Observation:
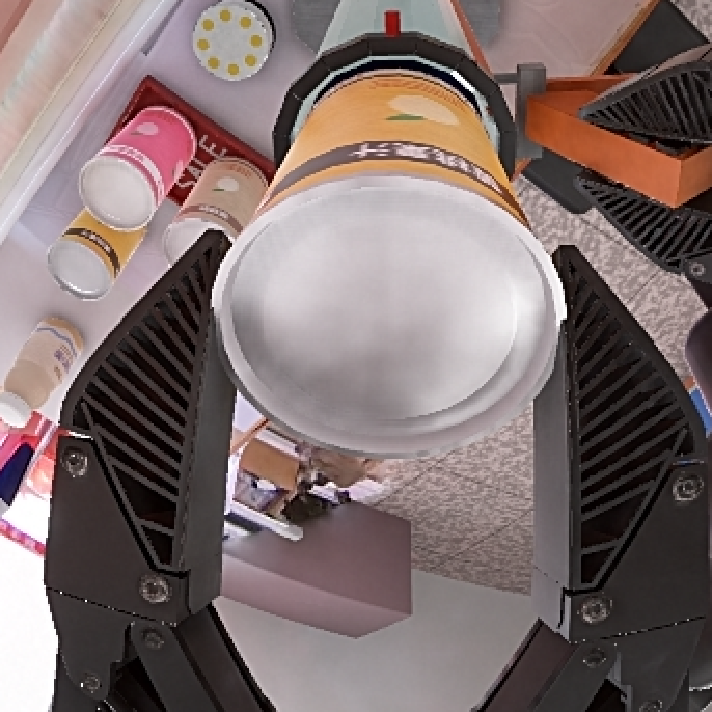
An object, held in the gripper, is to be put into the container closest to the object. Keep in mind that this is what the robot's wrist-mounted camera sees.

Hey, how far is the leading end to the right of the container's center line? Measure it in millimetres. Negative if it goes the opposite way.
-0.6

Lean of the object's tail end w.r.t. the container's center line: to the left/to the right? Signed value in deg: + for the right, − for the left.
0

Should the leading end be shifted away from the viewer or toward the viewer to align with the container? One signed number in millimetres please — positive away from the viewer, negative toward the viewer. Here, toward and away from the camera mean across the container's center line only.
-0.4

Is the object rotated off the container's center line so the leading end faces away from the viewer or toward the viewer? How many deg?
away, 7°

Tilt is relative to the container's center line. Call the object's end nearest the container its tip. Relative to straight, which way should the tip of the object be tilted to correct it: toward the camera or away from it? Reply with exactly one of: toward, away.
toward
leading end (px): (393,165)
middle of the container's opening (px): (395,155)
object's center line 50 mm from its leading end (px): (391,234)
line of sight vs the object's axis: 19°
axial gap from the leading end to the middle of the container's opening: 6.5 mm
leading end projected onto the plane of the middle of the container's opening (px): (393,156)
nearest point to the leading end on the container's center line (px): (395,164)
